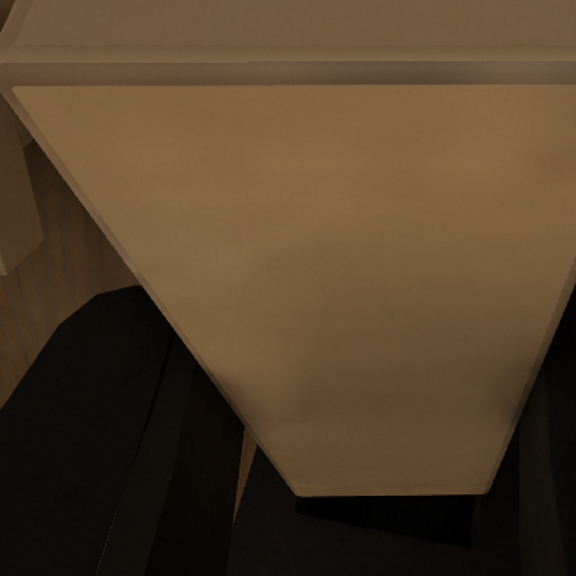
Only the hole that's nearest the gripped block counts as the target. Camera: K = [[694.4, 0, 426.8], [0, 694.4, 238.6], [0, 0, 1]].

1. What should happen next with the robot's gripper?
Twist the gripped block 11 deg clockwise, as seen from its tail end. Then push it straight in.
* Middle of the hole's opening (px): (393, 482)
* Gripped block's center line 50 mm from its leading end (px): (381, 321)
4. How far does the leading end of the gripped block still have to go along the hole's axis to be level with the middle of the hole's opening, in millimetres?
Can't tell exactly from nearly end-on: roughly 15 to 30 mm. A look from the side would settle it.
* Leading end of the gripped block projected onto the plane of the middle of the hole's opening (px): (392, 479)
